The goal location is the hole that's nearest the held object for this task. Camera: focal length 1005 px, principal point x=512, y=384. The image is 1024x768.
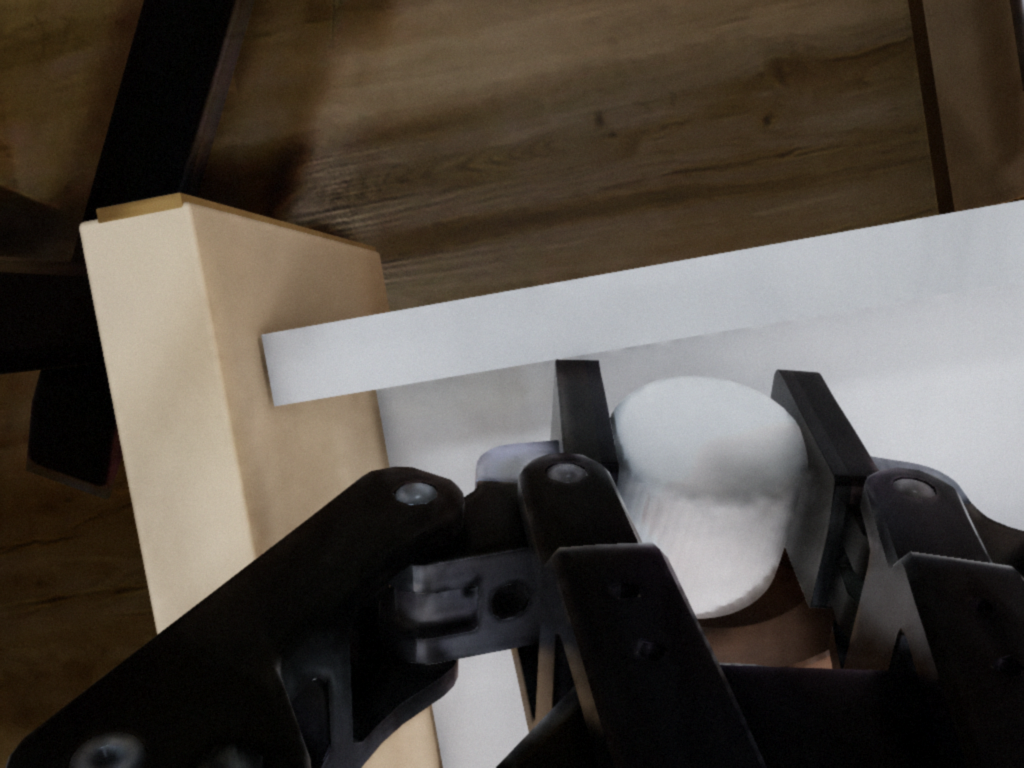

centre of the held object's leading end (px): x=681, y=542
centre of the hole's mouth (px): x=724, y=555
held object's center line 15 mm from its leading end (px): x=694, y=473
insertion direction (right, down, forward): [0.21, 0.85, 0.48]
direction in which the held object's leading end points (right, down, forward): [-0.03, 0.80, 0.60]
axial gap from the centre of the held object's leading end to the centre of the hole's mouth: 4.5 mm
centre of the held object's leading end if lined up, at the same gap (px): x=721, y=534
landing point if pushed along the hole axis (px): x=685, y=564
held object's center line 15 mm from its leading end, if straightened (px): x=669, y=467
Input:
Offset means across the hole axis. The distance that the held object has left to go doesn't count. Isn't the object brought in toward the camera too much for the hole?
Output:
Yes
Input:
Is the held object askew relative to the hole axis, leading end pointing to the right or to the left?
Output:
left
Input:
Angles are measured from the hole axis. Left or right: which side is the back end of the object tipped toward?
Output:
Right
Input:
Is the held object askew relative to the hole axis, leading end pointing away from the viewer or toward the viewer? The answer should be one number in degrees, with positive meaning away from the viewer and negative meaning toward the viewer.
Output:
7
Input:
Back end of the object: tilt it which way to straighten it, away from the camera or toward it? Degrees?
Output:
Away from the camera, 7°
